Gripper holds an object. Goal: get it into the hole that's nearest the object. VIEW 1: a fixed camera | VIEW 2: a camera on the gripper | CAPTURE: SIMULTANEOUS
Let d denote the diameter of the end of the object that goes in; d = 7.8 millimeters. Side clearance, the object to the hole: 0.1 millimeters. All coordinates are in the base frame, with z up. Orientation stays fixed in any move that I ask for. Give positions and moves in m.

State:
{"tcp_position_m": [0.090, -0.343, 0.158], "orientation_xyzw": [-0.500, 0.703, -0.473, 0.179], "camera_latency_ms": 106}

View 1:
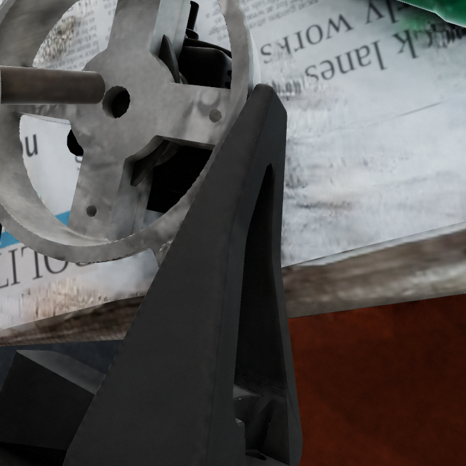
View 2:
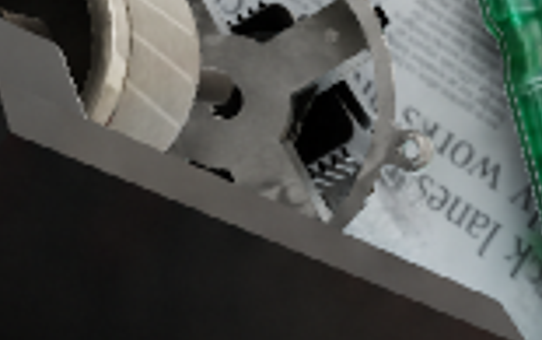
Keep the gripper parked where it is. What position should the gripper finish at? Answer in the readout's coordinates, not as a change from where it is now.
[0.090, -0.343, 0.158]
